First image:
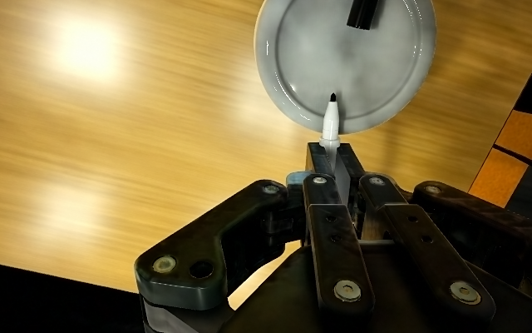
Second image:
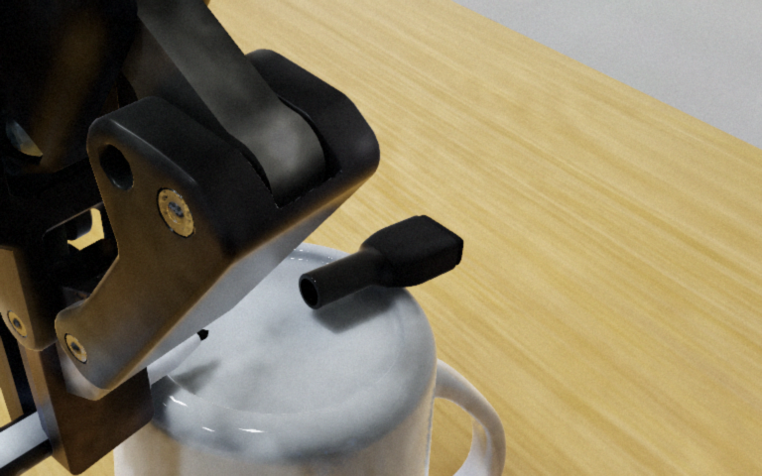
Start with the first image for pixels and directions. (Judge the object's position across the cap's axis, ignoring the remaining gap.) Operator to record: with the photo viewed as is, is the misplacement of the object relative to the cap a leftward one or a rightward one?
Leftward

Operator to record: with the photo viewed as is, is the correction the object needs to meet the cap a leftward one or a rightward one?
Rightward

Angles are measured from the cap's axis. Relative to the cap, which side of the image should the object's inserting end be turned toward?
Right

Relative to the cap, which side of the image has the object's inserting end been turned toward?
Left

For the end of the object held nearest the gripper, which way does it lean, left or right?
right
